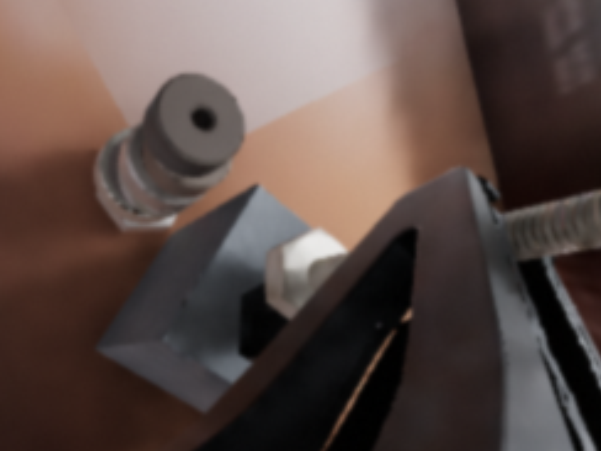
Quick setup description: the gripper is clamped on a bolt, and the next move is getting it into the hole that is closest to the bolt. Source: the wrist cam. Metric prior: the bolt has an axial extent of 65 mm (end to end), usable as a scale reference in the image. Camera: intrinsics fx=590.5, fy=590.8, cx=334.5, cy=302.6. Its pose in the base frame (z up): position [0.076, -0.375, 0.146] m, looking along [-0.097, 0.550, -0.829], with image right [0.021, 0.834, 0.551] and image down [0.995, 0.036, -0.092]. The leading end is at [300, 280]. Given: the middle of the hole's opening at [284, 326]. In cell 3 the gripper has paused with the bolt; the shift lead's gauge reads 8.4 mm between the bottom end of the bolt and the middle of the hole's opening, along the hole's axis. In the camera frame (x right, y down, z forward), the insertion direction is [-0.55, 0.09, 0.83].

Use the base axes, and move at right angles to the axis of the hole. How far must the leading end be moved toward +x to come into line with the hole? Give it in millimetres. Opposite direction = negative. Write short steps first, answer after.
Move toward the bottom of the picture ≈ 7.7 mm, along [0.98, 0.19, 0.00]
Move away from the viewer ≈ -0.4 mm, along [-0.19, 0.98, 0.00]
x: 7.7 × 0.98 + -0.4 × -0.19 = 7.6 mm
So: 7.6

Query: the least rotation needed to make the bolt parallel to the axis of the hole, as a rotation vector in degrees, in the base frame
[3, 0, 0]

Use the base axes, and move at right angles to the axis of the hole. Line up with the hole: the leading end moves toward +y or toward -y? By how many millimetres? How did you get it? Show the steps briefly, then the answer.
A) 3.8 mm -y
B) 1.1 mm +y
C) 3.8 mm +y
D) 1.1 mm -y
Move toward the bottom of the picture ≈ 7.7 mm, along [0.98, 0.19, 0.00]
Move away from the viewer ≈ -0.4 mm, along [-0.19, 0.98, 0.00]
y: 7.7 × 0.19 + -0.4 × 0.98 = 1.1 mm
So: B

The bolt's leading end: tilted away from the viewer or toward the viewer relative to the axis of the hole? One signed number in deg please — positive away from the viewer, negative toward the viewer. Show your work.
Leading end at [300, 280]
50 mm back along its center line: [553, 228]
If it were straight, that would be at [537, 222]
The difference has a component of 16.0 px away from the viewer
At about 5.76 px/mm, that's 16.0 / 5.76 = 2.8 mm
Its back end leans asin(2.8 / 50) = 3° that way, so its leading end points toward the viewer
So: -3

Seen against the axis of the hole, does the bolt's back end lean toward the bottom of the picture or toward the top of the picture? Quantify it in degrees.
1° down

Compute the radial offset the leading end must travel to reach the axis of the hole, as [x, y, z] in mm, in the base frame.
[7.6, 1.1, 0.0]

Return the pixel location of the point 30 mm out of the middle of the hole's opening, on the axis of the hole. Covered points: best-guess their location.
[382, 314]

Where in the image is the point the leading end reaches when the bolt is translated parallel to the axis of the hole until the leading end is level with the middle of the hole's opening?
[278, 285]
